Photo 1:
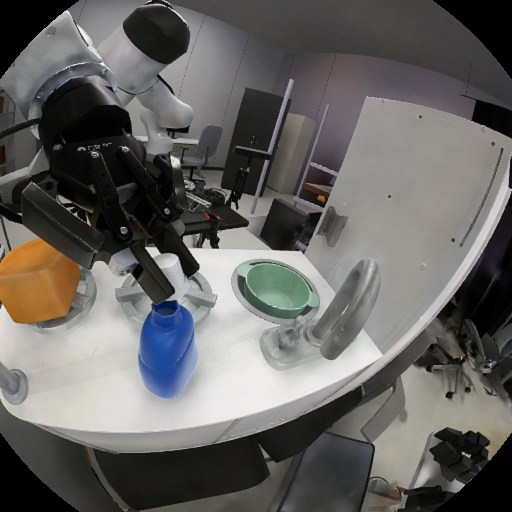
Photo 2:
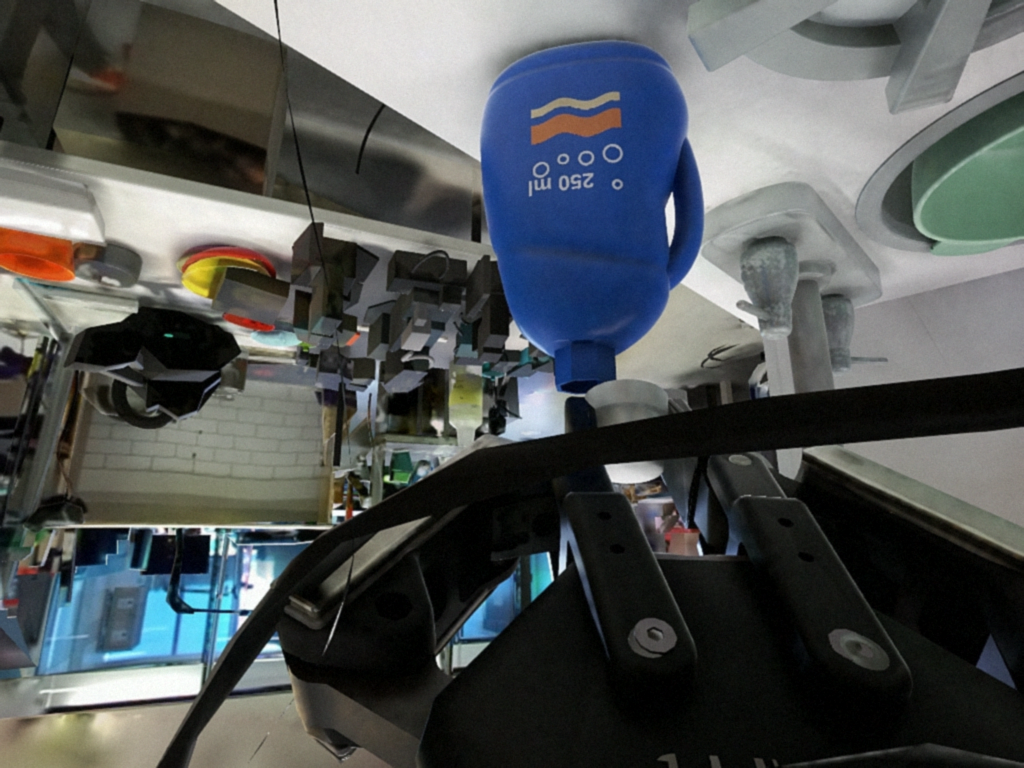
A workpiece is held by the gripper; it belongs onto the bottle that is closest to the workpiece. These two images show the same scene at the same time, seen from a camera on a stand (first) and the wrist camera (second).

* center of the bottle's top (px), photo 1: (165, 306)
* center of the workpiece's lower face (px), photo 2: (625, 399)
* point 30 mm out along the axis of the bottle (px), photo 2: (590, 484)
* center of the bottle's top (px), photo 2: (586, 387)
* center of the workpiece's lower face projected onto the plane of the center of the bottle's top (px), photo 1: (171, 294)
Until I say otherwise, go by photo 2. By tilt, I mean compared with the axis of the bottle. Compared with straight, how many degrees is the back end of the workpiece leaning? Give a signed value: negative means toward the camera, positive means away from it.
-15.1°
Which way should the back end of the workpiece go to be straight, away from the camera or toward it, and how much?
Away from the camera, 15.1 degrees.
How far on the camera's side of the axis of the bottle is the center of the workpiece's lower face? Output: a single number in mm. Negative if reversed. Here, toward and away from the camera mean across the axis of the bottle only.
2.4
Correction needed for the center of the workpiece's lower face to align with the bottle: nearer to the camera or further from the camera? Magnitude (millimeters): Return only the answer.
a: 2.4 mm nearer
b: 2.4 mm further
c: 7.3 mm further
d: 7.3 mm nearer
b
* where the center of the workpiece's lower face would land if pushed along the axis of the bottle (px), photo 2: (624, 383)
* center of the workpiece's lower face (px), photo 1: (171, 289)
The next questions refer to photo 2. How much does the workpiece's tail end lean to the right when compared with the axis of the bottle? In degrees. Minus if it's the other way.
-0.2
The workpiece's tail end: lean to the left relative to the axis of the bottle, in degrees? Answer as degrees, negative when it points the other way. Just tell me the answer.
0.2
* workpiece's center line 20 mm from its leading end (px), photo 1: (165, 264)
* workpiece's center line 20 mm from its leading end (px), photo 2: (629, 461)
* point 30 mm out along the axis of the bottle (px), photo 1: (165, 271)
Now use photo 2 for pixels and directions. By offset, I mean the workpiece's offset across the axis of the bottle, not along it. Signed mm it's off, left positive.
-11.6 mm
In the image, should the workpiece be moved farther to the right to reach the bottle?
No
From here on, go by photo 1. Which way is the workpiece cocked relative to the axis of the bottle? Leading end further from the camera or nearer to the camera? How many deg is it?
nearer, 7.9 degrees
